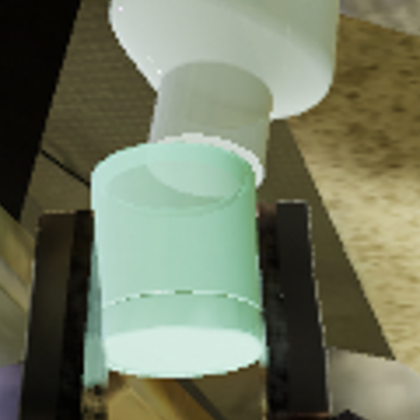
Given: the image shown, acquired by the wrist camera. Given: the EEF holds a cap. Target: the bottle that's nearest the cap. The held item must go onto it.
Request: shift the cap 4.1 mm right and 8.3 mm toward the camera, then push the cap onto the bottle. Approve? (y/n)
No. That move goes the wrong way. Swing the cap's back end 11 degrees left and 4 degrees toward the camera, pivoting on its leading end. Shift the cap 4.1 mm right and 8.3 mm away from the camera. Then guide it straight on.
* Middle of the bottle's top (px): (204, 167)
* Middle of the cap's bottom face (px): (172, 177)
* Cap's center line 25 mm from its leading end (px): (178, 351)
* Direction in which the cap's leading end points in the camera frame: [-0.05, -0.83, 0.55]
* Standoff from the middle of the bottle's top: 7.5 mm
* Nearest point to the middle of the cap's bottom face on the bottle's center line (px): (197, 211)
